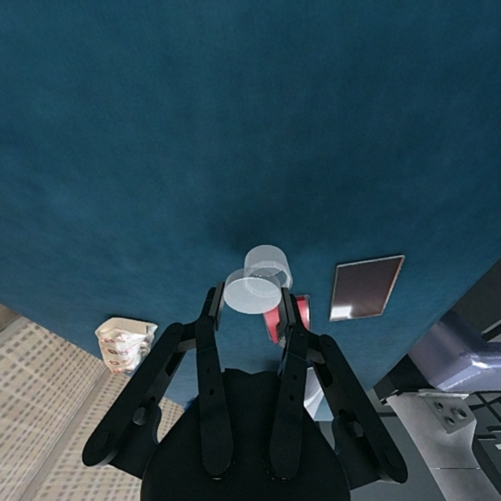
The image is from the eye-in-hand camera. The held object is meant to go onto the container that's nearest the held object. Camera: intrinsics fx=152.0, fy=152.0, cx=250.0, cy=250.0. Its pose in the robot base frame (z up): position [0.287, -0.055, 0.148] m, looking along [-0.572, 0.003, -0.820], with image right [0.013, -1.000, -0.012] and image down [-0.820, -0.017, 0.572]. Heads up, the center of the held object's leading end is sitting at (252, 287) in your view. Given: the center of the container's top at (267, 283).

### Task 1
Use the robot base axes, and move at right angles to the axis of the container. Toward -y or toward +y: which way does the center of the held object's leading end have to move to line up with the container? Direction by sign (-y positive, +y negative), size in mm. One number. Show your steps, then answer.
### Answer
Move to the right ≈ 15.6 mm, along [0.09, -1.00, 0.00]
Move further from the camera ≈ 4.7 mm, along [-1.00, -0.09, 0.00]
y: 15.6 × -1.0 + 4.7 × -0.09 = -16.0 mm
Answer: 16.0
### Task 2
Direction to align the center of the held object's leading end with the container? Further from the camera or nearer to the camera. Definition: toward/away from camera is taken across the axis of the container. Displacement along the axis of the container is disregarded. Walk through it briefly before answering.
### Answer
Leading end at (252, 287), container at (267, 283)
Gap along the axis ≈ 9.4 mm
Pushed straight on, it lands at (252, 280)
Its miss has a component of 3.2 px nearer to the camera
Scale that way ≈ 0.67 px/mm
Offset = 3.2 / 0.67 = 4.8 mm
Answer: further
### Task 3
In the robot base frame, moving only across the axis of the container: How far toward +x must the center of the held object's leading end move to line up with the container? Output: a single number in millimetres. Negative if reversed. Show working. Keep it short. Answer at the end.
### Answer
Move to the right ≈ 15.6 mm, along [0.09, -1.00, 0.00]
Move further from the camera ≈ 4.7 mm, along [-1.00, -0.09, 0.00]
x: 15.6 × 0.09 + 4.7 × -1.0 = -3.3 mm
Answer: -3.3
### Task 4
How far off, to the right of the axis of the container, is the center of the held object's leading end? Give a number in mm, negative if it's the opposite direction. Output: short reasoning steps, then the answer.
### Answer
Leading end at (252, 287), container at (267, 283)
Gap along the axis ≈ 9.4 mm
Pushed straight on, it lands at (252, 280)
Its miss has a component of 15.0 px to the left
Scale that way ≈ 0.96 px/mm
Offset = 15.0 / 0.96 = 15.6 mm
Answer: -15.6
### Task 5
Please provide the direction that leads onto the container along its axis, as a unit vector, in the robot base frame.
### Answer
[0.00, 0.00, -1.00]
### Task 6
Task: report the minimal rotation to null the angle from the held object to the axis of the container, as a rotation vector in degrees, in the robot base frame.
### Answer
[1, 1, 0]
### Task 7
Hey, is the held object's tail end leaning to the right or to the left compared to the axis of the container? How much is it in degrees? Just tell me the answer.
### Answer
left, 1°
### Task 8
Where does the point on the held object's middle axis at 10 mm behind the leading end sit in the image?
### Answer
(252, 295)
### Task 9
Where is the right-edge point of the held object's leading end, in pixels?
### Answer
(280, 286)
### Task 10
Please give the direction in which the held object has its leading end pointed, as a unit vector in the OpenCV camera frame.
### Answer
[0.04, -0.59, 0.81]
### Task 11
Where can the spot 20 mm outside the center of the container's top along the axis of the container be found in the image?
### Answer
(269, 298)
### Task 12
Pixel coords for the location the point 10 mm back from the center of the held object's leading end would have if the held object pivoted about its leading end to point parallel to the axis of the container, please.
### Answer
(252, 295)
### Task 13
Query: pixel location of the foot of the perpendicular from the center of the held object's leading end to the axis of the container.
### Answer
(268, 290)
